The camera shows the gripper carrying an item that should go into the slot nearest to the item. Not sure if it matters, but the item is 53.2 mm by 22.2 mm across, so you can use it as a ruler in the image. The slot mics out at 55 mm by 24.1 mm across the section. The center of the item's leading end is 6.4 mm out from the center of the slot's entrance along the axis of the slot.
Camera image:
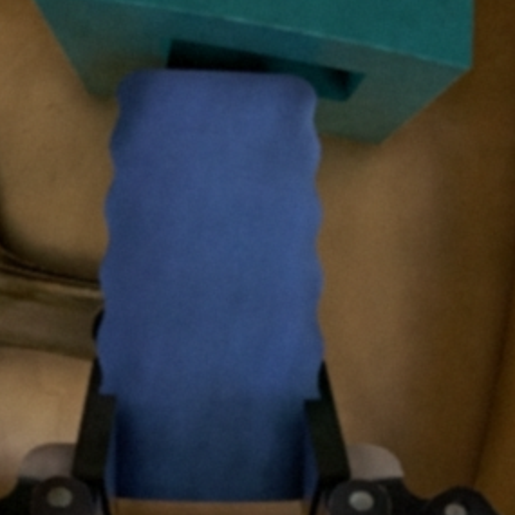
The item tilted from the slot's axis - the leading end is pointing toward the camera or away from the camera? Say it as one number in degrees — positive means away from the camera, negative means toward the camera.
+6

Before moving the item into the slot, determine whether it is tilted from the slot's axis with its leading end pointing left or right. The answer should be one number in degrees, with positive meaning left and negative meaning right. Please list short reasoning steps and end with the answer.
Leading end at [215, 86]
50 mm back along its center line: [209, 268]
If it were straight, that would be at [181, 267]
The difference has a component of 28.2 px right
At about 3.91 px/mm, that's 28.2 / 3.91 = 7.2 mm
Its rear end leans asin(7.2 / 50) = 8° that way, so its leading end points left
Answer: +8

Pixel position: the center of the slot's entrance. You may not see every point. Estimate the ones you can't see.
[259, 70]

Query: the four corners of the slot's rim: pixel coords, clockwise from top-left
[159, 36], [366, 74], [346, 102], [165, 69]

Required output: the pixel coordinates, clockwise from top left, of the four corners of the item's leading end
[130, 65], [302, 72], [290, 106], [138, 100]

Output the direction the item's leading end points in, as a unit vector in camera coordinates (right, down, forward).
[0.01, -0.95, 0.31]

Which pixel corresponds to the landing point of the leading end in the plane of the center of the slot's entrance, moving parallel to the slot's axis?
[219, 65]

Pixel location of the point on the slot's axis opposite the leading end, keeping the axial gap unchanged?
[255, 92]

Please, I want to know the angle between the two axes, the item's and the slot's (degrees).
10
